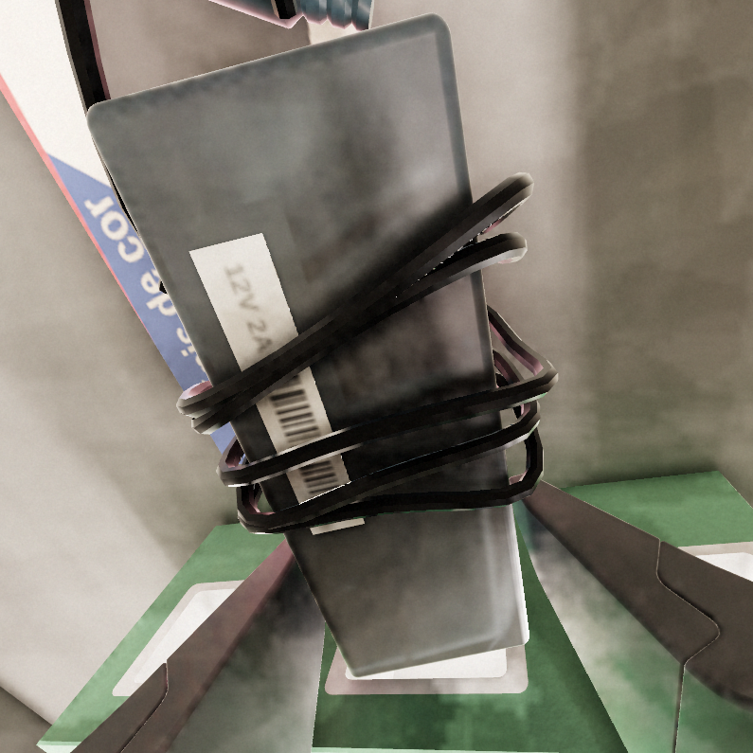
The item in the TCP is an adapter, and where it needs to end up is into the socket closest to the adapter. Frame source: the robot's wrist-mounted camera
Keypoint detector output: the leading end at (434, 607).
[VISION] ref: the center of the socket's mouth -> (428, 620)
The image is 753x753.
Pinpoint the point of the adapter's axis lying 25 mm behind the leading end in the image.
(409, 522)
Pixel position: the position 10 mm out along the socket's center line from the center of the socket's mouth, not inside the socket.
(420, 593)
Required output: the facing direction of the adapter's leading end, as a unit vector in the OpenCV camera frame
[0.21, 0.85, 0.48]
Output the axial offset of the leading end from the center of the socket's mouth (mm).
10.3 mm
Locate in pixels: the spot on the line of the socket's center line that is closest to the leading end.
(419, 592)
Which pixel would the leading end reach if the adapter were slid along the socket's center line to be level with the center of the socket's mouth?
(442, 635)
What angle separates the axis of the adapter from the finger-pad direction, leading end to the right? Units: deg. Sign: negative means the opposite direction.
-3
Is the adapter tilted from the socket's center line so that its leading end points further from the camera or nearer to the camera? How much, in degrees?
nearer, 1°
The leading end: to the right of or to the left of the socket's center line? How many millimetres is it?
right, 2.2 mm
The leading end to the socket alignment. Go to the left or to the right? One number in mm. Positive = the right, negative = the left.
-2.2
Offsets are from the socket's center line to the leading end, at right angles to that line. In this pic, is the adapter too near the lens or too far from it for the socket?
Too near
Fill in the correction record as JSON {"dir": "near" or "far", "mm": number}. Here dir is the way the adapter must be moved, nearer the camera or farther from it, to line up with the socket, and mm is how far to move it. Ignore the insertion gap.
{"dir": "far", "mm": 5.8}
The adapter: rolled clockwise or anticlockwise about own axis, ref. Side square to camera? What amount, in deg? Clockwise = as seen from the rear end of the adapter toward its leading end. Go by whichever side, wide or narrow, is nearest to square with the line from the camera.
clockwise, 7°
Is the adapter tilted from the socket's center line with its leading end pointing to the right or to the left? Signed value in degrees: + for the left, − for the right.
1
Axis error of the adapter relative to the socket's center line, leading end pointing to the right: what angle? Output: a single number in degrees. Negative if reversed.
-1
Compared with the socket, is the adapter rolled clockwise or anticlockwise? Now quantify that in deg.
anticlockwise, 11°
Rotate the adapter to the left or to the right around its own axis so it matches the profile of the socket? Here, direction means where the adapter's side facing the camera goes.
left
